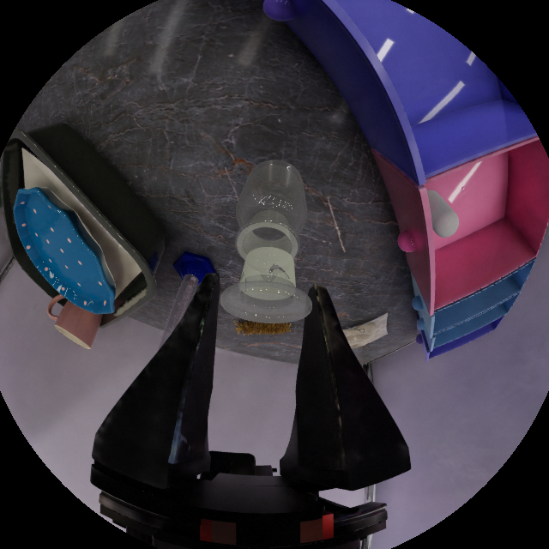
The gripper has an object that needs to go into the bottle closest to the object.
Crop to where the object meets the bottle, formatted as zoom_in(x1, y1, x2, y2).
zoom_in(180, 180, 330, 330)
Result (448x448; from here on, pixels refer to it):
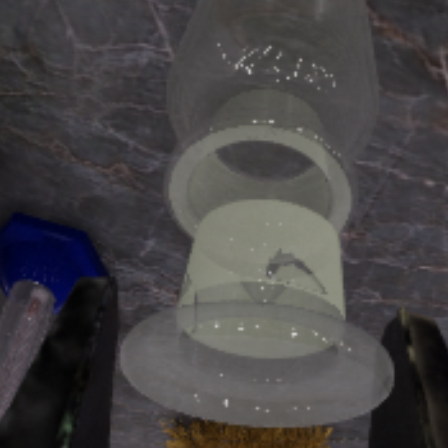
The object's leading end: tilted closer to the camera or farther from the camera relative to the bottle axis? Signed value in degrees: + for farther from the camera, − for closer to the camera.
-11
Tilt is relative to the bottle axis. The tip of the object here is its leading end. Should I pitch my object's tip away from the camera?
Yes.
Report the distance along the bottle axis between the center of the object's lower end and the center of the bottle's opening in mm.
13 mm
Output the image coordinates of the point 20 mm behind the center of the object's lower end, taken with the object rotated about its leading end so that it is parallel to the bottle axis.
(257, 349)
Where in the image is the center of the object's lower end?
(267, 243)
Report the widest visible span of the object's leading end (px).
145 px
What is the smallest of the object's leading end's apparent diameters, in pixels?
80 px
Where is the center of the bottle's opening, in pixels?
(259, 201)
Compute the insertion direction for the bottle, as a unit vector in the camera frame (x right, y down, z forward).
[0.05, -0.75, 0.66]
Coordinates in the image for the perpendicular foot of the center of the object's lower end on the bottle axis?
(252, 254)
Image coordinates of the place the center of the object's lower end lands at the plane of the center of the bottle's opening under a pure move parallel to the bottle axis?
(272, 190)
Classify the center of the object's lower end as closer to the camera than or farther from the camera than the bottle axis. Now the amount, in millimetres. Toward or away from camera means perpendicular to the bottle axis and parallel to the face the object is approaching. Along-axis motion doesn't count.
closer, 3 mm
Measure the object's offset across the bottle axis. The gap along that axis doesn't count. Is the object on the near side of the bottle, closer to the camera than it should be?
Yes
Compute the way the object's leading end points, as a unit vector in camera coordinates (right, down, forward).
[0.06, -0.86, 0.50]
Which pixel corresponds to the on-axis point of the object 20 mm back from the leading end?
(257, 363)
